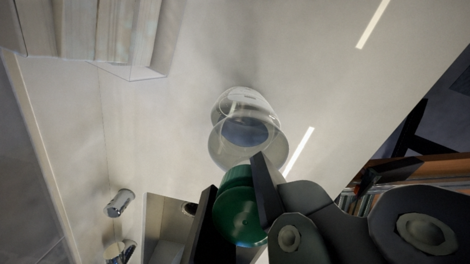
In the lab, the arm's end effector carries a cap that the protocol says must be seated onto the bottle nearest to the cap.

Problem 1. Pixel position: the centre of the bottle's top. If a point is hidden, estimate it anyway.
(250, 170)

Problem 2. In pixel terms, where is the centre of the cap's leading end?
(247, 189)

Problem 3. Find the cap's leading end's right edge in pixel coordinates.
(275, 189)

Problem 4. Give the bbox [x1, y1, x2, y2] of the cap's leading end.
[220, 163, 275, 212]

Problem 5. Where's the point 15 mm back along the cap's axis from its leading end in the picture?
(246, 209)

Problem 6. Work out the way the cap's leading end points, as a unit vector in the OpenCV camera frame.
[0.12, -0.22, 0.97]

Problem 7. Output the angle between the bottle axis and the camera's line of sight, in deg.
40 degrees

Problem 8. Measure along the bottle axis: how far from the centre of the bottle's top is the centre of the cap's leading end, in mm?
17.4 mm

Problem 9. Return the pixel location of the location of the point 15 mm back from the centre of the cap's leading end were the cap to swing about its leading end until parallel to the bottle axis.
(248, 215)

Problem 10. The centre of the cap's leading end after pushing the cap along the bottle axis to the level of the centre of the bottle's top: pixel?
(246, 168)

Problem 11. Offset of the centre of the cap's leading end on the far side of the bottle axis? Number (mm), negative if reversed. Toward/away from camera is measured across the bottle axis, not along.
-1.7

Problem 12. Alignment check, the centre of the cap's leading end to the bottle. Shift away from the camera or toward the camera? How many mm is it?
away, 1.7 mm

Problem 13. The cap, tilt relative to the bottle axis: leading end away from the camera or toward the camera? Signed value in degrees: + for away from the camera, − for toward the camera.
13

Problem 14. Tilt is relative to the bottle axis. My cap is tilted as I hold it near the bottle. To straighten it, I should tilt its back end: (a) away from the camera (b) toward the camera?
a

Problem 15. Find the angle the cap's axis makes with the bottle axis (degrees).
13 degrees
